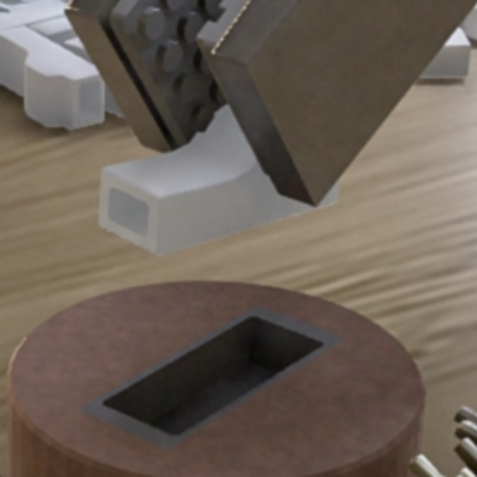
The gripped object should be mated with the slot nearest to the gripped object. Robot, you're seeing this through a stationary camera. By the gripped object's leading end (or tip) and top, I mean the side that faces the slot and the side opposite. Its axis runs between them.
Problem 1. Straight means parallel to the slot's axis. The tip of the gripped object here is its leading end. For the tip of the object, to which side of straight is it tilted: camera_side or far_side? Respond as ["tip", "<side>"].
["tip", "camera_side"]
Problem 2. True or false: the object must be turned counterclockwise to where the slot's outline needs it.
True
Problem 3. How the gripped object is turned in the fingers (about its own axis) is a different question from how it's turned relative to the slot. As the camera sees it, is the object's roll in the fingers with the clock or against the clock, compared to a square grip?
with the clock
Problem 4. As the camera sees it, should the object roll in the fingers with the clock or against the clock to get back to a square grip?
against the clock
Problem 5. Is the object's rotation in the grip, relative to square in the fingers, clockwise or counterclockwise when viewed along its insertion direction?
Clockwise
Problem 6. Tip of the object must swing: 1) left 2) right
2
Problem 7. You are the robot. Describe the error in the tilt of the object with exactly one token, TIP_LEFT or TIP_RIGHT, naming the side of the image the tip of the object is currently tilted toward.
TIP_LEFT
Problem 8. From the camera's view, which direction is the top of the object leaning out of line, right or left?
Right
